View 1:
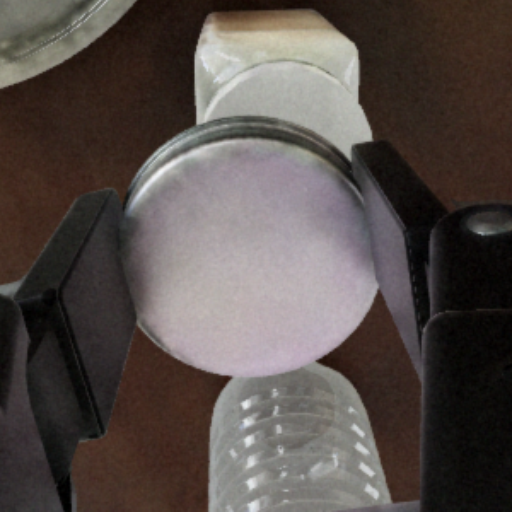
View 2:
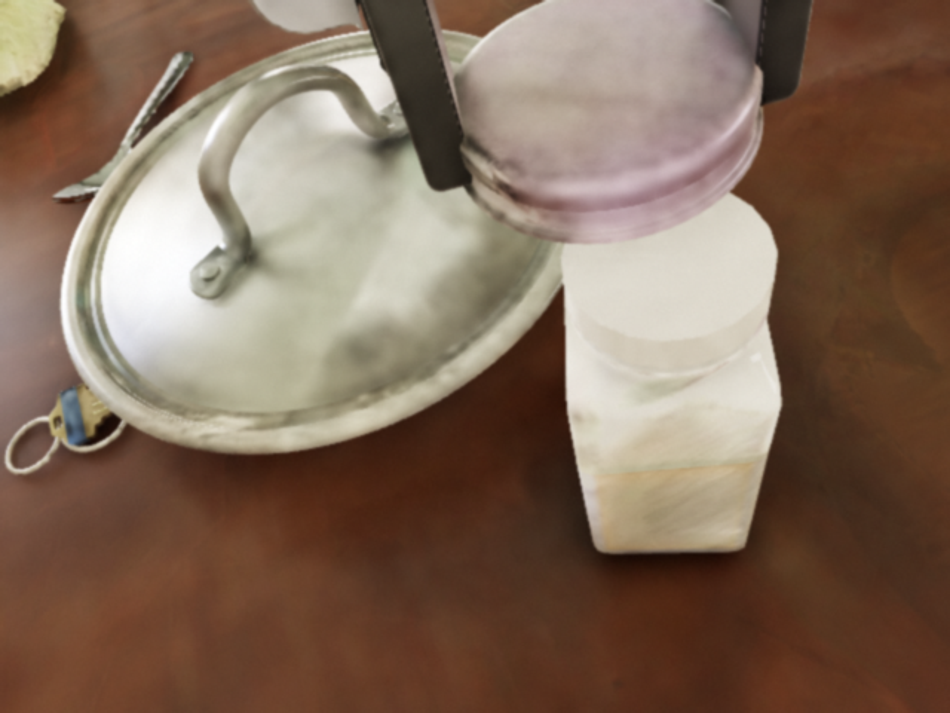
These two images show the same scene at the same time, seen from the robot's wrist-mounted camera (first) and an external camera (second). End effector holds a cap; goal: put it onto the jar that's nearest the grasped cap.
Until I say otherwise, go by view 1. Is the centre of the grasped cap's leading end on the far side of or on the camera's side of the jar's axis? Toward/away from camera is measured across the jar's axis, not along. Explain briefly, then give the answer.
View 1: leading end at (247, 235), jar at (286, 154)
View 2: leading end at (602, 133), jar at (665, 254)
Let g be the gap along the axis, d the offset away from view 1's camera, and s the offset to the right in view 1
s ≈ -10.2 mm
In view 1 it looks 11.9 mm out along the axis: 0.33 g + 0.94 d + 0.1 s = 11.9
In view 2 it looks 18.0 mm out along the axis: 0.65 g - 0.74 d + 0.18 s = 18.0
Solving: g = 33.0 mm, d = 2.2 mm
Answer: Far side

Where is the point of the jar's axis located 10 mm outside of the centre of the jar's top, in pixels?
(290, 169)

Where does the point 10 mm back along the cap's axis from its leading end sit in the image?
(248, 264)

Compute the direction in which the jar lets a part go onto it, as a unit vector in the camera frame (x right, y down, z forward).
[0.01, -0.25, 0.97]

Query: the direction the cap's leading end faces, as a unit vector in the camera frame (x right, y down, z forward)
[0.02, -0.26, 0.96]

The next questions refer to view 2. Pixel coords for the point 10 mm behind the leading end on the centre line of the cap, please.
(597, 77)

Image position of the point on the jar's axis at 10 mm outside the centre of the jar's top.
(666, 216)

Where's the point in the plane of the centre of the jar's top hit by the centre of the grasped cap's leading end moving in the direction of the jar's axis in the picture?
(613, 274)

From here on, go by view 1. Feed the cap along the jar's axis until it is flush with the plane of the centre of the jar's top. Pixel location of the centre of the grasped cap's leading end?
(242, 170)
